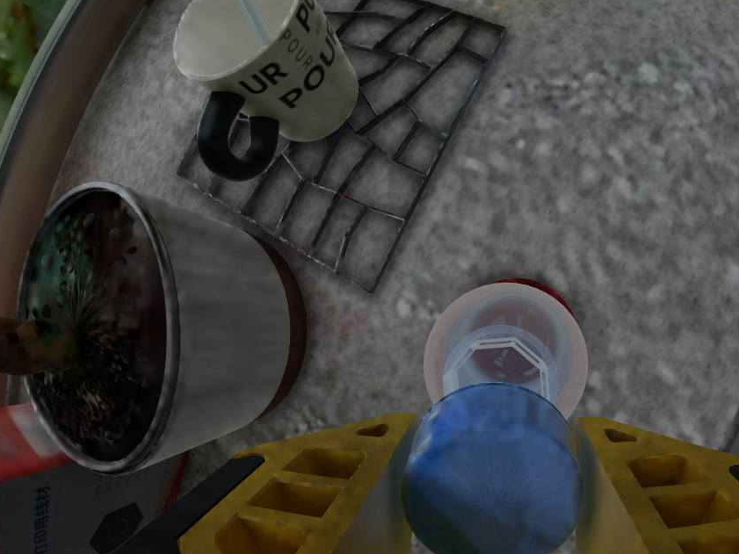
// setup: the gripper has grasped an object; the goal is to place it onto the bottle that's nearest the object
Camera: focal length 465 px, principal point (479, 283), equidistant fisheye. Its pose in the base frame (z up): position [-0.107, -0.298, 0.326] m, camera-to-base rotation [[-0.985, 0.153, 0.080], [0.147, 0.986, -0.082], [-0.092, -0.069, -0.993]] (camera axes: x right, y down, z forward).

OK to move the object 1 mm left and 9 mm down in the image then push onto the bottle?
Not yet. That move goes the wrong way. Swing the object's rear end 3° left and 10° up in the image, pivoting on its leading end. Move the object 1 mm left and 9 mm up in the image. Then push it straight on.

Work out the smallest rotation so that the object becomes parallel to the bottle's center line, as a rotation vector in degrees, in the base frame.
[10, 1, 0]

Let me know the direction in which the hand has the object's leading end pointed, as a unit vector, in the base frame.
[0.02, -0.17, -0.98]

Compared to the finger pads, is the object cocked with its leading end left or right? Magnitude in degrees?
0°

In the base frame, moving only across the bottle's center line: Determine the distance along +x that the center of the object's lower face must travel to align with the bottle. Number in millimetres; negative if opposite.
-1

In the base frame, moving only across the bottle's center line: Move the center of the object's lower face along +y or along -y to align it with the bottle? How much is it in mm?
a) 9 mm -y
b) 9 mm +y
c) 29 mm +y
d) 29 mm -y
a

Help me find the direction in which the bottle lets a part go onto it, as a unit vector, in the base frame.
[0.00, 0.00, -1.00]
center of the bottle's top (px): (496, 394)
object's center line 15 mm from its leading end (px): (492, 494)
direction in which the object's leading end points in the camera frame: [0.04, -0.10, 0.99]
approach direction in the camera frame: [0.09, 0.07, 0.99]
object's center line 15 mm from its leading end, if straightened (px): (488, 481)
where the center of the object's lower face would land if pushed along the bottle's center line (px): (498, 433)
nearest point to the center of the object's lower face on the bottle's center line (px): (491, 410)
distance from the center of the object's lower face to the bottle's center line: 9 mm
